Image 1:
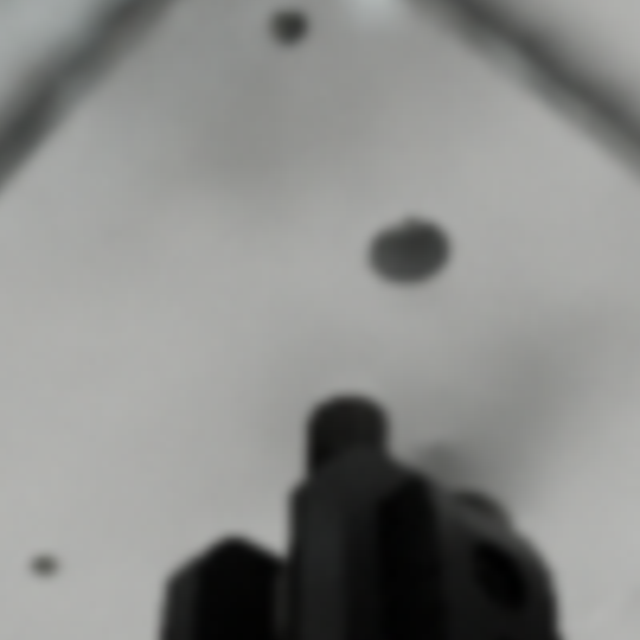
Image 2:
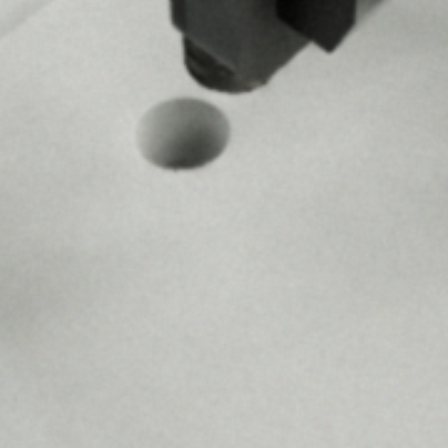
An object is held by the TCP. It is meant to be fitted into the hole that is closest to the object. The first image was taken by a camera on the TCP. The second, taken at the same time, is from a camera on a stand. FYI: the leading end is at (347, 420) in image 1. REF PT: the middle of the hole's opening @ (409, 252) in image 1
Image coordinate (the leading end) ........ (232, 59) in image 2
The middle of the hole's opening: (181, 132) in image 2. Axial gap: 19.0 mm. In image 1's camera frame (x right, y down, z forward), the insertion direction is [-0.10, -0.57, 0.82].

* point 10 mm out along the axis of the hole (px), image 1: (421, 314)
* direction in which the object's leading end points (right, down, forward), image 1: [0.00, -0.58, 0.81]
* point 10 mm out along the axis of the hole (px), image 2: (174, 60)
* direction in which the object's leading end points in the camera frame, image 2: [0.11, 0.68, 0.72]
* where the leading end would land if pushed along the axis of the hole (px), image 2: (243, 202)
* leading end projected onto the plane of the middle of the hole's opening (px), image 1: (332, 296)
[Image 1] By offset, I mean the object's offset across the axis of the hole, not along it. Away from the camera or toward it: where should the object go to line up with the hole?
Toward it
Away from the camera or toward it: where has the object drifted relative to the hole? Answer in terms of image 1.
Away from it
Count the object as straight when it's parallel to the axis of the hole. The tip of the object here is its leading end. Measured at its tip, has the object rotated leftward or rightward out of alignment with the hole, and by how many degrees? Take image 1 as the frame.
Rightward, 5.6°
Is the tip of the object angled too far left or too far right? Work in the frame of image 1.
Too far right
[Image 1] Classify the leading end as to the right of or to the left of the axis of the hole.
left
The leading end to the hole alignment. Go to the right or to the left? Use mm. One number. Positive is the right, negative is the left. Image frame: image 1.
9.2
